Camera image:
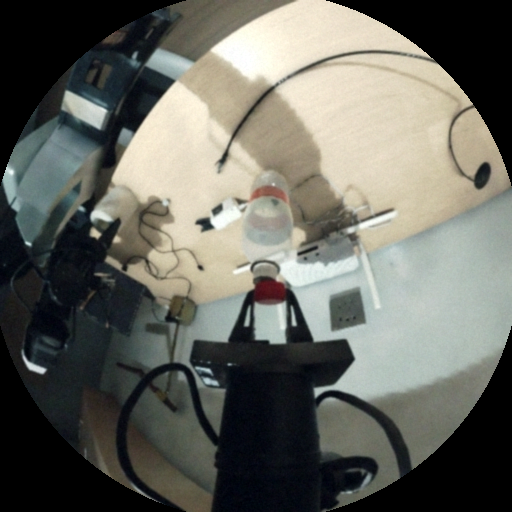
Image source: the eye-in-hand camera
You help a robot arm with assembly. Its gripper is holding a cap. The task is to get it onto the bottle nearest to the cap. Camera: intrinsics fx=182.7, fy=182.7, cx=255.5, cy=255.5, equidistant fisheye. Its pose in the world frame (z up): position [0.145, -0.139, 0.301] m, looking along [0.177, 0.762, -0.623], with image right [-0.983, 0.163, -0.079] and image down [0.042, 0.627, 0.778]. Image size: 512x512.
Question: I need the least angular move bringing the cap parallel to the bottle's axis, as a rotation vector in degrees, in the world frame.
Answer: [12, 2, 0]

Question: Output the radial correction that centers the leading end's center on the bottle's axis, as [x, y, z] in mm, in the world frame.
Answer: [5.7, 1.4, 0.0]

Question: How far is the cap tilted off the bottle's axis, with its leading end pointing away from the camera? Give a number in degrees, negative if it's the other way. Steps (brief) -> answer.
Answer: If it were straight, the cap would be seen about 61° from end-on
It's seen about 72° from end-on
Its tail end leans 72 - 61 = 11° farther from the camera, so its leading end points closer to the camera
Final answer: -11

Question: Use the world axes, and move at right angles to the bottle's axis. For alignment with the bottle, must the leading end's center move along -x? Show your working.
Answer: Move right ≈ -5.5 mm, along [-0.99, 0.14, 0.00]
Move farther from the camera ≈ 2.2 mm, along [0.14, 0.99, 0.00]
x: -5.5 × -0.99 + 2.2 × 0.14 = 5.8 mm
Final answer: no

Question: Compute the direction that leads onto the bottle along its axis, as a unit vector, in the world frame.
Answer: [0.00, 0.00, -1.00]

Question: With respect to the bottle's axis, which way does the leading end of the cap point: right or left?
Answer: left

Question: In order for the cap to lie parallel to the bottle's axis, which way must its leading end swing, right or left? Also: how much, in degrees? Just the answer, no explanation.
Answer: 4° right

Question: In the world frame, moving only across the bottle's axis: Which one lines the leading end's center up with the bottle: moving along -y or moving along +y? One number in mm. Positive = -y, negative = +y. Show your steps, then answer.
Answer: Move right ≈ -5.5 mm, along [-0.99, 0.14, 0.00]
Move farther from the camera ≈ 2.2 mm, along [0.14, 0.99, 0.00]
y: -5.5 × 0.14 + 2.2 × 0.99 = 1.4 mm
Final answer: -1.4

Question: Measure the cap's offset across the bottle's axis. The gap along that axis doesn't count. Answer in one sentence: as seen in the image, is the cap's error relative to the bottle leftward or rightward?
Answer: Its error is rightward.

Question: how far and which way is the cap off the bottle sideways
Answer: 5.5 mm right

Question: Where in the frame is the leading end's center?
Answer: (269, 285)

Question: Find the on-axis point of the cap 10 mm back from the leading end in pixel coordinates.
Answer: (270, 295)

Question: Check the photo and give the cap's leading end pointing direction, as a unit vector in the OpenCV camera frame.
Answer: [0.00, -0.89, 0.46]

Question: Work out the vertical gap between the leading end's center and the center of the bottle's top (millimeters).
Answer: 5.1

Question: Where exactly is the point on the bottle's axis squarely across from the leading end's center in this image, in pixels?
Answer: (264, 286)

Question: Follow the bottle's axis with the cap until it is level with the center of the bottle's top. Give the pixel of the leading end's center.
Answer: (270, 281)

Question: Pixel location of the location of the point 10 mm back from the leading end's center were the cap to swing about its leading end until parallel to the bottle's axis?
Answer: (269, 294)
